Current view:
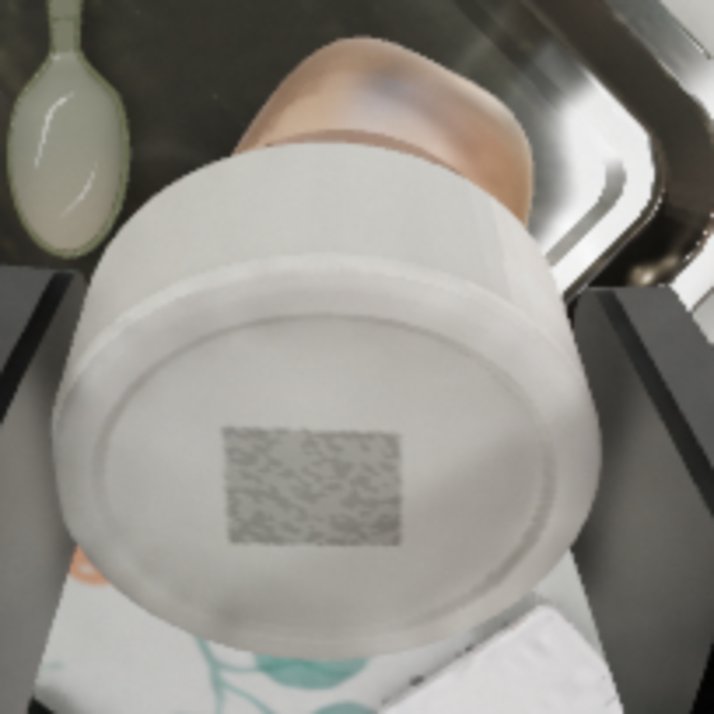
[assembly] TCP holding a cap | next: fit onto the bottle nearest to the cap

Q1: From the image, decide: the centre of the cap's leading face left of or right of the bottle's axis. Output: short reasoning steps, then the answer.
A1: Leading end at (323, 356), bottle at (341, 313)
Gap along the axis ≈ 15.9 mm
Pushed straight on, it lands at (324, 328)
Its miss has a component of 17.1 px left
Scale that way ≈ 10.07 px/mm
Offset = 17.1 / 10.07 = 1.7 mm
Answer: left

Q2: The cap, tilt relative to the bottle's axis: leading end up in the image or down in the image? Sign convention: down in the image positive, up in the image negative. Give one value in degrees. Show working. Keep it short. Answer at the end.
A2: Leading end at (323, 356)
10 mm back along its center line: (324, 431)
If it were straight, that would be at (323, 378)
The difference has a component of 55.8 px down in the image
At about 12.41 px/mm, that's 55.8 / 12.41 = 4.5 mm
Its rear end leans asin(4.5 / 10) = 27° that way, so its leading end points up in the image
Answer: -27

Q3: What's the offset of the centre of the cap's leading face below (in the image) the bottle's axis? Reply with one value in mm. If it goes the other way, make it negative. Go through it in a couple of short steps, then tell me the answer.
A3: Leading end at (323, 356), bottle at (341, 313)
Gap along the axis ≈ 15.9 mm
Pushed straight on, it lands at (324, 328)
Its miss has a component of 15.5 px down in the image
Scale that way ≈ 9.83 px/mm
Offset = 15.5 / 9.83 = 1.6 mm
Answer: 1.6
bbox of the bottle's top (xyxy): [158, 130, 523, 488]
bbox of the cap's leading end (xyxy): [83, 140, 563, 523]
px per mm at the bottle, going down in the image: 9.9
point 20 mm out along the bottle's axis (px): (344, 346)
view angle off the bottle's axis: 8 degrees
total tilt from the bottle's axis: 27 degrees
